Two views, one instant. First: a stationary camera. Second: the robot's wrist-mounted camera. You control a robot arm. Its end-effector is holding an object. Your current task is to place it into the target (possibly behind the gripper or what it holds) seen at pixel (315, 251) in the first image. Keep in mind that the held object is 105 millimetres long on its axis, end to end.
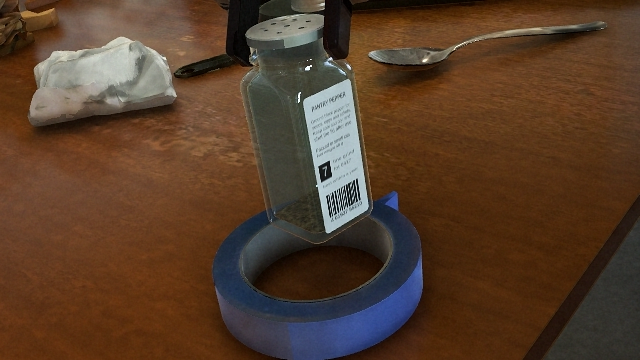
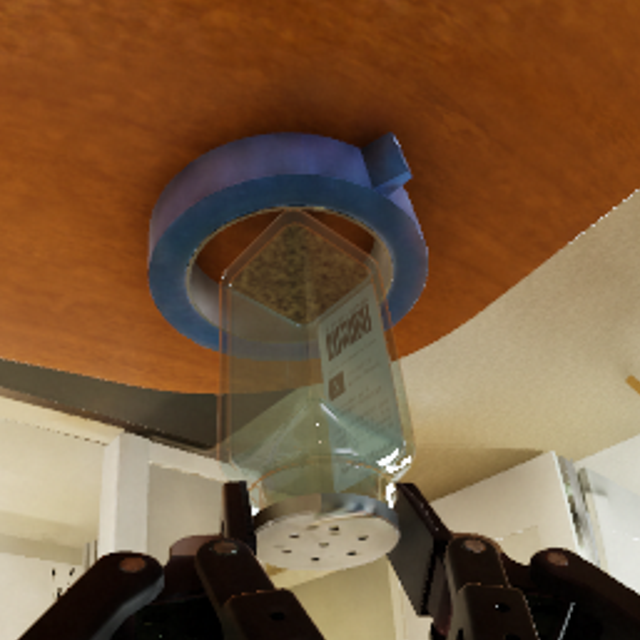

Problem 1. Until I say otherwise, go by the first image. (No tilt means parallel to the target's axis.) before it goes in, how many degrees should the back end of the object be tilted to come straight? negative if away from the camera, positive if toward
+5°

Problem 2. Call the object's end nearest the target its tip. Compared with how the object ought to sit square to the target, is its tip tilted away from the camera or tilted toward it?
Toward it

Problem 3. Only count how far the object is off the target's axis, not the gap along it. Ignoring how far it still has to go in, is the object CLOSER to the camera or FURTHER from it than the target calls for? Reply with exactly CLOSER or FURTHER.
FURTHER

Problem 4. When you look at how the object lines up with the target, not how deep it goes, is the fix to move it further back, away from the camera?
No

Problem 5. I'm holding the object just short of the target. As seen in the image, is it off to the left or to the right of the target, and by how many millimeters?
To the right, 6.1 mm

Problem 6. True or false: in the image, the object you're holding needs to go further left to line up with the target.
True

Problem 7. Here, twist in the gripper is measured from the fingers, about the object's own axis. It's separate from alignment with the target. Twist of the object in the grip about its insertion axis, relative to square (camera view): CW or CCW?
CW
